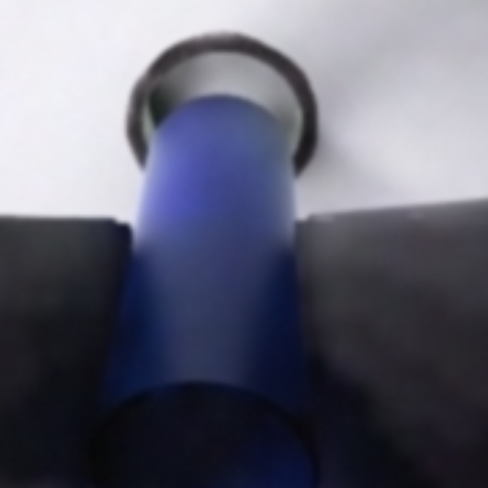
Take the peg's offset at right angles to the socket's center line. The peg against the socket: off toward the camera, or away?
away
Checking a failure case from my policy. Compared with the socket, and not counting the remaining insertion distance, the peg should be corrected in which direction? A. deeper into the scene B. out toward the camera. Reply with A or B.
B
